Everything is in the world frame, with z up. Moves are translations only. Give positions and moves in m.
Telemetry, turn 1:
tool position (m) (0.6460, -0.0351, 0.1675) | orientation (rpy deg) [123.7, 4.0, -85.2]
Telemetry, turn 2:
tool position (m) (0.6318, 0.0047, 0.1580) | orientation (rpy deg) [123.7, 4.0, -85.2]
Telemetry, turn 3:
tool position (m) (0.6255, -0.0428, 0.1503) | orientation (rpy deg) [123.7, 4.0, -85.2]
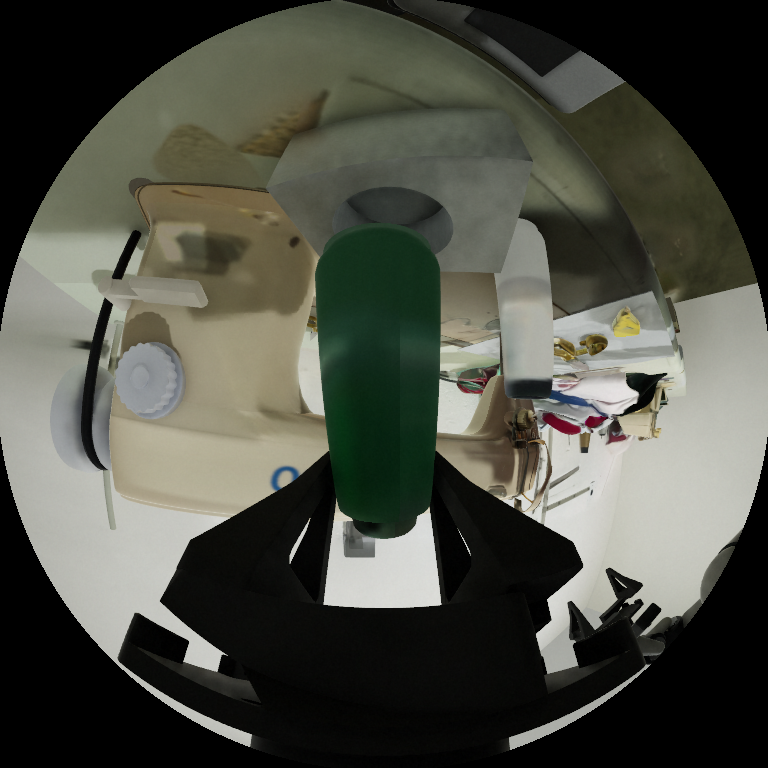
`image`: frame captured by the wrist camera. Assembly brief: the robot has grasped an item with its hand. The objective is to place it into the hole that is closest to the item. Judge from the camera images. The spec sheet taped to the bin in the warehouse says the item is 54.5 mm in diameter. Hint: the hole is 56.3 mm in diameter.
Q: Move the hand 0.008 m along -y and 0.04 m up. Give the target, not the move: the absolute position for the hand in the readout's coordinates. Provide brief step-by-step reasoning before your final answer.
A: Now at (0.6255, -0.0428, 0.1503)
Move by (0.0000, -0.0080, 0.0400)
x: 0.6255 + 0.0000 = 0.6255
y: -0.0428 - 0.0080 = -0.0508
z: 0.1503 + 0.0400 = 0.1903
So: (0.6255, -0.0508, 0.1903)

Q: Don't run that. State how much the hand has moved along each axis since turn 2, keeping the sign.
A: (-0.0063, -0.0475, -0.0077)

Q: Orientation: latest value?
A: [123.7, 4.0, -85.2]

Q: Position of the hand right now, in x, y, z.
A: (0.6255, -0.0428, 0.1503)
